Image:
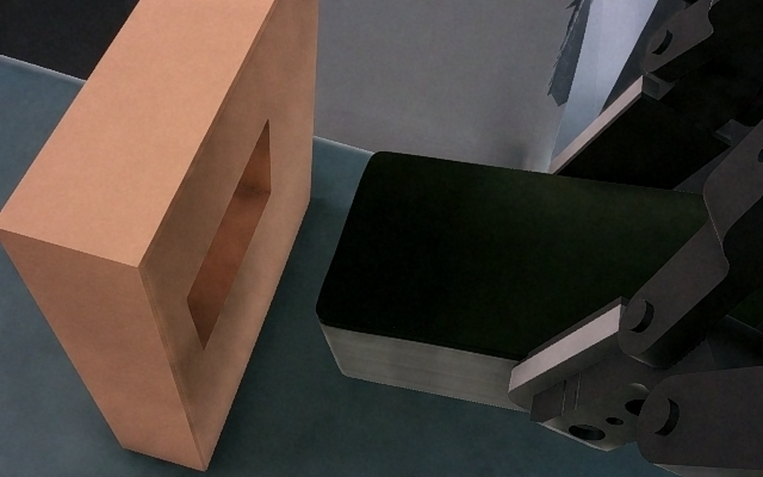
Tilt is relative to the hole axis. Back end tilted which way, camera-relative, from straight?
Toward the camera.
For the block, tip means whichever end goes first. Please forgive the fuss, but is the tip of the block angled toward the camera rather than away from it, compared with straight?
No
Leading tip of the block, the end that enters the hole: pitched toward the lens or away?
Away
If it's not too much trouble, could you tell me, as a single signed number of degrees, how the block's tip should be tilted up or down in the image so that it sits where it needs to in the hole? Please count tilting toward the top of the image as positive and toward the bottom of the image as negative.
+6°
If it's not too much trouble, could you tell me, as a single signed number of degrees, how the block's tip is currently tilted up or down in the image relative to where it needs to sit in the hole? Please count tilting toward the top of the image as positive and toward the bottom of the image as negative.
-6°
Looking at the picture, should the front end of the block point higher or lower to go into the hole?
higher
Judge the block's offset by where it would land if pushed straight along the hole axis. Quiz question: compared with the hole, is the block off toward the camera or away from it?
Away from it
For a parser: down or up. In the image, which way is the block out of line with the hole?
up
